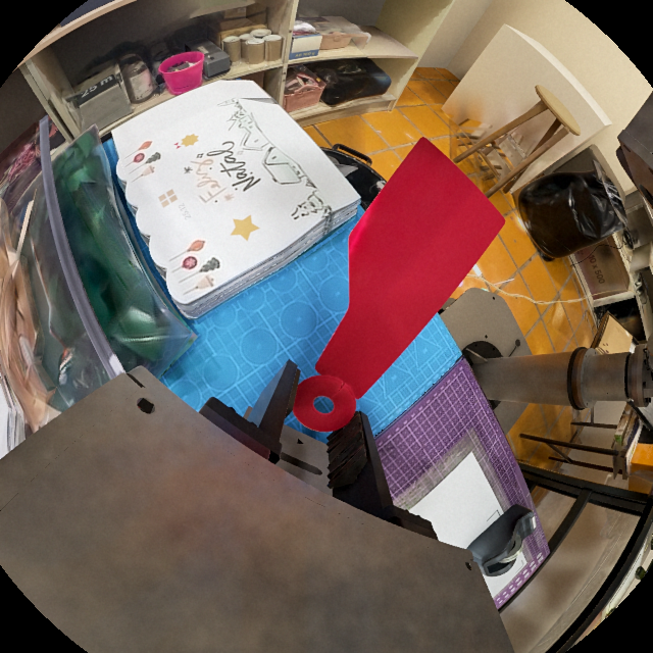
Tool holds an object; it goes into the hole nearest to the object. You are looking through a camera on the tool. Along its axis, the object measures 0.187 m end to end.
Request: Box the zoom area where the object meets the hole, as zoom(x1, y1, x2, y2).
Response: zoom(180, 170, 510, 500)
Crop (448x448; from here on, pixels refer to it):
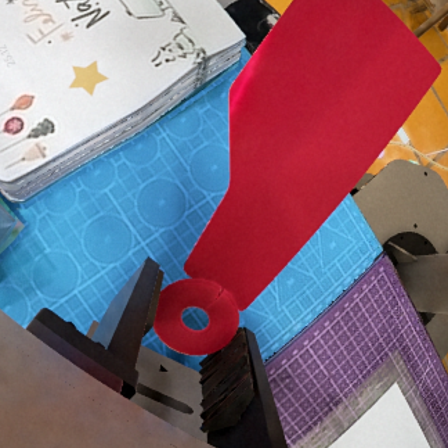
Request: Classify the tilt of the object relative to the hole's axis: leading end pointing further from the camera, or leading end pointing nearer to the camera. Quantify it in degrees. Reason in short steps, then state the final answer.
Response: Leading end at (175, 350)
50 mm back along its center line: (233, 259)
If it were straight, that would be at (235, 263)
The difference has a component of 4.1 px further from the camera
At about 0.76 px/mm, that's 4.1 / 0.76 = 5.4 mm
Its tail end leans asin(5.4 / 50) = 6° that way, so its leading end points nearer to the camera
Answer: 6° nearer
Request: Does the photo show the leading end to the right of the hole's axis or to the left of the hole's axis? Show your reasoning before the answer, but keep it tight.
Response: Leading end at (175, 350), hole at (158, 396)
Gap along the axis ≈ 31.8 mm
Pushed straight in, it lands at (144, 393)
Its miss has a component of 13.0 px to the left
Scale that way ≈ 2.02 px/mm
Offset = 13.0 / 2.02 = 6.4 mm
Answer: Left
